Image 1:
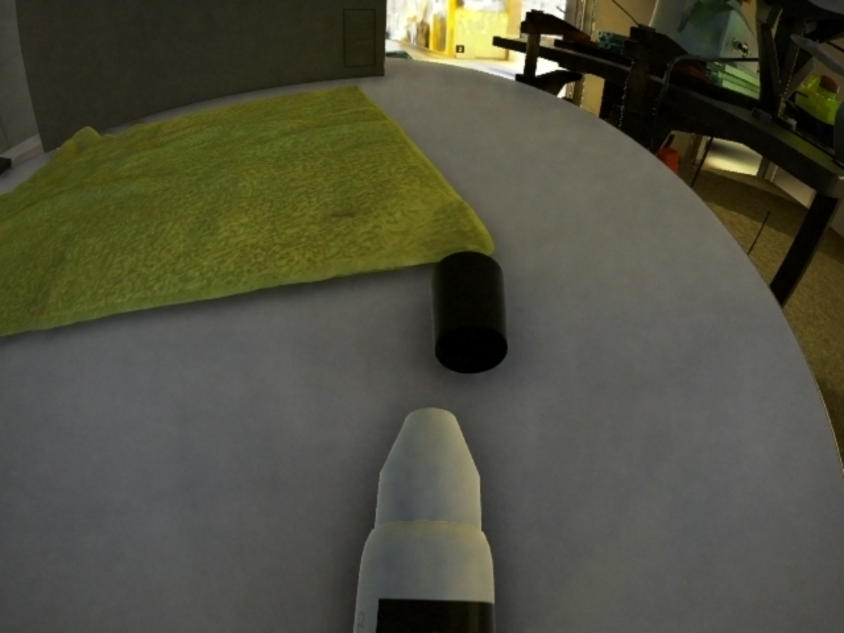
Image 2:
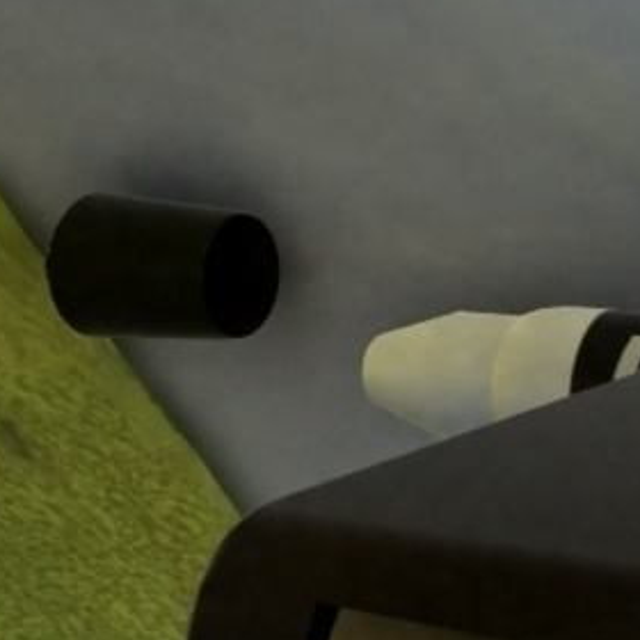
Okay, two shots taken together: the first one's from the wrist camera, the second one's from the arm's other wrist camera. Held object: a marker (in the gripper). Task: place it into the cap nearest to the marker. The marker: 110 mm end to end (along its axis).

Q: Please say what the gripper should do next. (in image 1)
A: Shift the marker 7.3 mm right and 5.8 mm away from the camera. Then push it straight in.
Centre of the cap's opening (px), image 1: [471, 350]
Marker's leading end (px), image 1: [431, 421]
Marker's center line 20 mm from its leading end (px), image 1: [427, 544]
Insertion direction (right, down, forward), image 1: [0.05, -0.68, 0.73]
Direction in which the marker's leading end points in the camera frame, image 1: [0.04, -0.68, 0.73]
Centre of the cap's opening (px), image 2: [240, 276]
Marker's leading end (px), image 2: [382, 369]
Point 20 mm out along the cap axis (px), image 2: [380, 287]
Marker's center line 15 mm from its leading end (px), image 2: [496, 380]
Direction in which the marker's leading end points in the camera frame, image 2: [-0.85, -0.07, 0.53]
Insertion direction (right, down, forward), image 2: [-0.85, -0.08, 0.52]
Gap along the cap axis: 20.5 mm
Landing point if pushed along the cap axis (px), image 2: [239, 353]
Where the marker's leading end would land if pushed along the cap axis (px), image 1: [434, 330]
